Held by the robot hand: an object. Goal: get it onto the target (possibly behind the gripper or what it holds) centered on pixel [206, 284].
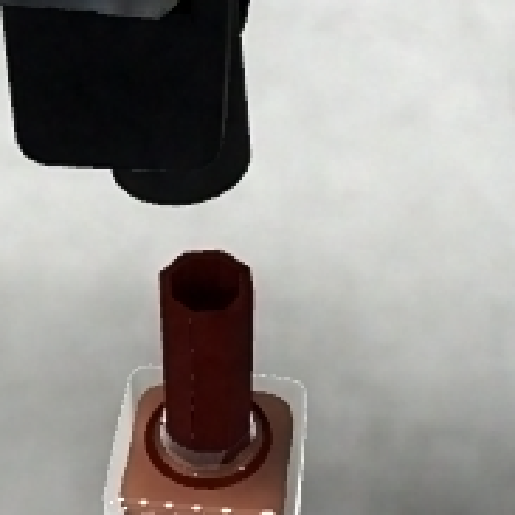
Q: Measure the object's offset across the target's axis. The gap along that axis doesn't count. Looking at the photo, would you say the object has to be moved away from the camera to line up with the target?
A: No
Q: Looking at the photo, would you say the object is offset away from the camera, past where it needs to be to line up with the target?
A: Yes
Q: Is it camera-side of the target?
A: No.
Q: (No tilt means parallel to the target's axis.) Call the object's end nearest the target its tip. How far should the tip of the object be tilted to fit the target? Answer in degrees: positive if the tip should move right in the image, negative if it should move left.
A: -5°
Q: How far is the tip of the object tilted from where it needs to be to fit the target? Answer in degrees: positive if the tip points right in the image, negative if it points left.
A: +5°
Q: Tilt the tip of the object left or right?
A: Left
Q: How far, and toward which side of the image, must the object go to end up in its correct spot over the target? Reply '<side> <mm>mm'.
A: right 2.8mm
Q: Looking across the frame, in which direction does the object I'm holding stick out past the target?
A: To the left.
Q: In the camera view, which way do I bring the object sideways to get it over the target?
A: To the right
